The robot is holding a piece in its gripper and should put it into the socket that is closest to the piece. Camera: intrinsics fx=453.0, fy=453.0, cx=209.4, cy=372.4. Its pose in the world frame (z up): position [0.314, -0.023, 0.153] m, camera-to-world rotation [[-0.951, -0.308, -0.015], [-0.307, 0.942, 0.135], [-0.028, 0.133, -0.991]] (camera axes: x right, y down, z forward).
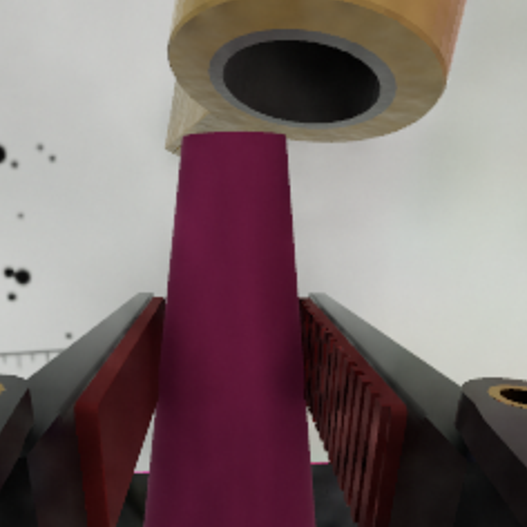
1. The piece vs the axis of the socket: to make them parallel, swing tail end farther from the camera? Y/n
no
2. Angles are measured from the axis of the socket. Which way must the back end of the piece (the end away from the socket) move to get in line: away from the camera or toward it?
Toward it
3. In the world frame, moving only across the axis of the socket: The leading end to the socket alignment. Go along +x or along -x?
-x
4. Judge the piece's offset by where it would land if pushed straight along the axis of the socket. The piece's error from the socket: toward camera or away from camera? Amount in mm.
Away from camera, 3.7 mm.
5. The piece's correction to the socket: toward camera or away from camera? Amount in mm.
Toward camera, 3.7 mm.
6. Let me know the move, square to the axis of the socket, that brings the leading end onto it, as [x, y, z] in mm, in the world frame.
[-11.0, -1.4, 3.8]
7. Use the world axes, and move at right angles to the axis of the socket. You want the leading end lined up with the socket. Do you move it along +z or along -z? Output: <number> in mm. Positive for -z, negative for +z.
-3.8
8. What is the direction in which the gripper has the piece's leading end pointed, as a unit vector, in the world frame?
[0.30, -0.92, 0.27]
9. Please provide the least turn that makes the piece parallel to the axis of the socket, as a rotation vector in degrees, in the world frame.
[15, 2, -11]
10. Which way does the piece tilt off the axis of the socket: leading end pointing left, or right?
left
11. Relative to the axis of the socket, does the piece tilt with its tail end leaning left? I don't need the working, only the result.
no
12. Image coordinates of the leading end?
[233, 136]
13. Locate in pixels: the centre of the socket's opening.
[299, 88]
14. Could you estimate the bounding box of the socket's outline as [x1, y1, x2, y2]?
[223, 39, 380, 123]
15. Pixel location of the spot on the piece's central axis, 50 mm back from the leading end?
[232, 360]
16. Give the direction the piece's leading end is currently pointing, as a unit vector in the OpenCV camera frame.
[-0.01, -0.92, -0.39]
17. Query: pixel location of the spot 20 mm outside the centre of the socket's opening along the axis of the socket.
[278, 193]
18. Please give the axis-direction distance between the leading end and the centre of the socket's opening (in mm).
9.5 mm
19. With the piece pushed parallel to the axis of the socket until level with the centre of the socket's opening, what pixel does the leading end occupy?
[242, 87]
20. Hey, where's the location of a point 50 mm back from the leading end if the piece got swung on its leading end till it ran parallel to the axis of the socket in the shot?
[191, 371]
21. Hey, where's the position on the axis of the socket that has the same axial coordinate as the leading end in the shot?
[289, 139]
